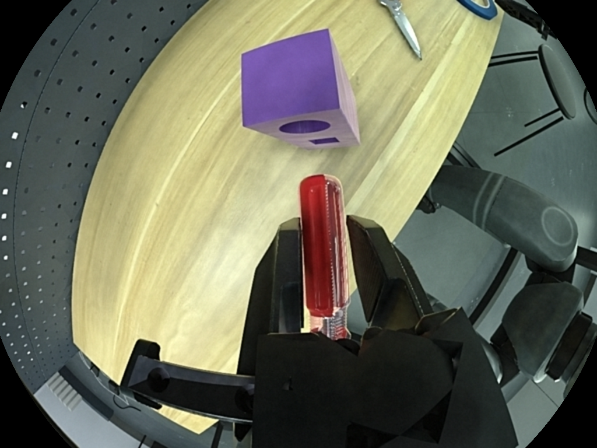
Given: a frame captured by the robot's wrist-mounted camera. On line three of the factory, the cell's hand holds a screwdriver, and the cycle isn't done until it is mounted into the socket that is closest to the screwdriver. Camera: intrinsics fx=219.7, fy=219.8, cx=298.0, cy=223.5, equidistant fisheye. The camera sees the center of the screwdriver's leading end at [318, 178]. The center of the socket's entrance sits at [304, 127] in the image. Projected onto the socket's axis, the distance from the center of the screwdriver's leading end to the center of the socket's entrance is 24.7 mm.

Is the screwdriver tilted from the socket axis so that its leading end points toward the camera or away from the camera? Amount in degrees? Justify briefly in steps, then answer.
If it were straight, the screwdriver would be seen about 89° from end-on
It's seen about 71° from end-on
Its back end leans 89 - 71 = 18° toward the camera, so its leading end points away from the camera
So: away, 18°

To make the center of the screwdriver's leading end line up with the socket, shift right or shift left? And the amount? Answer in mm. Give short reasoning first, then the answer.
Leading end at [318, 178], socket at [304, 127]
Gap along the axis ≈ 24.7 mm
Pushed straight in, it lands at [315, 130]
Its miss has a component of 10.1 px right
Scale that way ≈ 2.05 px/mm
Offset = 10.1 / 2.05 = 4.9 mm
So: left, 4.9 mm

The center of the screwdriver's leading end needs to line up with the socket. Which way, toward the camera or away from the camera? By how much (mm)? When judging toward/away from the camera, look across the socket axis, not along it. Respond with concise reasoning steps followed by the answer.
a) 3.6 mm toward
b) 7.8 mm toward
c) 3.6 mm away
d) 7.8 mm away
Leading end at [318, 178], socket at [304, 127]
Gap along the axis ≈ 24.7 mm
Pushed straight in, it lands at [315, 130]
Its miss has a component of 3.9 px away from the camera
Scale that way ≈ 0.5 px/mm
Offset = 3.9 / 0.5 = 7.8 mm
So: b

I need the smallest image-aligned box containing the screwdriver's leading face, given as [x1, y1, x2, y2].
[300, 172, 337, 184]

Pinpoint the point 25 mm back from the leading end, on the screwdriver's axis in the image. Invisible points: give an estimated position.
[322, 228]

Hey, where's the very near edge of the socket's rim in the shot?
[303, 120]

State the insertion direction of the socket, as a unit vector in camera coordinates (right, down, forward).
[-0.07, -0.98, -0.17]

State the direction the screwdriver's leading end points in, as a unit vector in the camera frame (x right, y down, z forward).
[-0.06, -0.99, 0.12]
